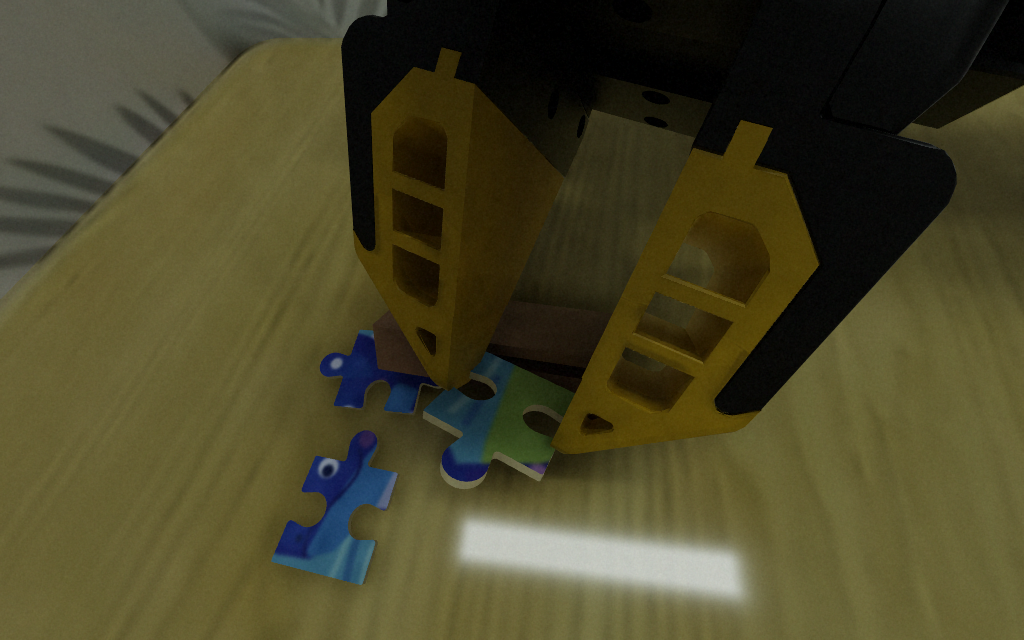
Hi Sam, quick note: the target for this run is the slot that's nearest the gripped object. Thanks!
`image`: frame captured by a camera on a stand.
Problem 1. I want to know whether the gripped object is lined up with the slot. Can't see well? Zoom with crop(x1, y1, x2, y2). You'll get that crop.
crop(440, 340, 660, 560)
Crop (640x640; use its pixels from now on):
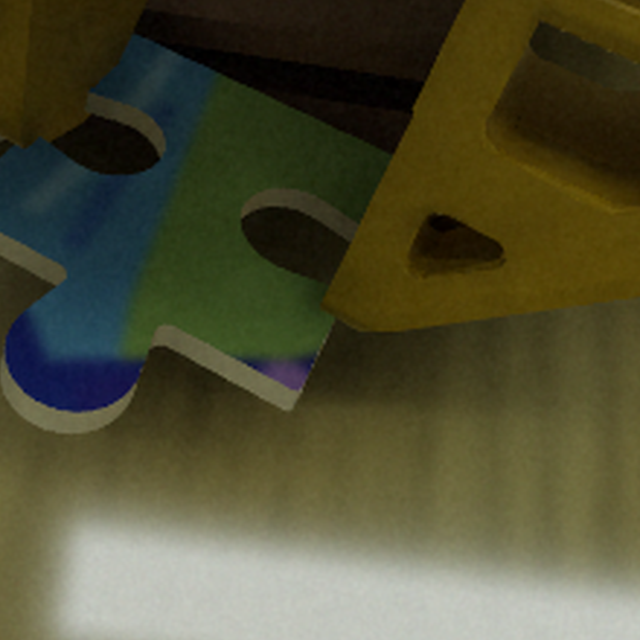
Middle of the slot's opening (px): x=276, y=75
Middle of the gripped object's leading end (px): x=263, y=104
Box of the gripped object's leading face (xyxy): [128, 32, 409, 180]
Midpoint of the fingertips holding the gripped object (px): x=192, y=207
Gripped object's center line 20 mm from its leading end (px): x=170, y=229
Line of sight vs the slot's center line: 34°
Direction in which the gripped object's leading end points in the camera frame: [0.40, -0.36, 0.85]
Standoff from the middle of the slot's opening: 4.8 mm
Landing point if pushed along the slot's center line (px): x=271, y=76
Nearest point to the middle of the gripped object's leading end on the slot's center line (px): x=268, y=104

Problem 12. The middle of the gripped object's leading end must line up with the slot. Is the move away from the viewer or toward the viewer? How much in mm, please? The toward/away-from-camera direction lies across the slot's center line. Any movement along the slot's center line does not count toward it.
Toward, 0.2 mm

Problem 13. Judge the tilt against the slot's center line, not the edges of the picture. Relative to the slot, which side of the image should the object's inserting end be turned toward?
Left

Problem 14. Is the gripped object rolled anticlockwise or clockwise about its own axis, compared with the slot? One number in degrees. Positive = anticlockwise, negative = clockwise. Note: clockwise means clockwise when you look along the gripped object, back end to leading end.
-11

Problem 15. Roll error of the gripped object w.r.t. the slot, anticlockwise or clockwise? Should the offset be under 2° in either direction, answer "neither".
Clockwise
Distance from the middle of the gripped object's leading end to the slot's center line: 0.5 mm
